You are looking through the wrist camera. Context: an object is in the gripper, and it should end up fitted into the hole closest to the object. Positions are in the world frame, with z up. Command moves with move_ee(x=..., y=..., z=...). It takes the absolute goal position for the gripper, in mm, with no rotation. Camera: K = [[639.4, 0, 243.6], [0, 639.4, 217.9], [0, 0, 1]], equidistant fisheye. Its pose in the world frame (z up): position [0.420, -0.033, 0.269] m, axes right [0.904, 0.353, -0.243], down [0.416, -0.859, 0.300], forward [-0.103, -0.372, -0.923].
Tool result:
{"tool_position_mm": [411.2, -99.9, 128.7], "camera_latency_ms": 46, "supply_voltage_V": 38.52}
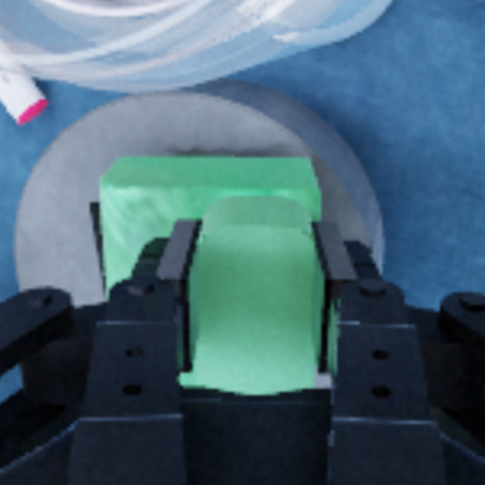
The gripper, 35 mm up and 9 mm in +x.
move_ee(x=420.2, y=-99.9, z=163.7)
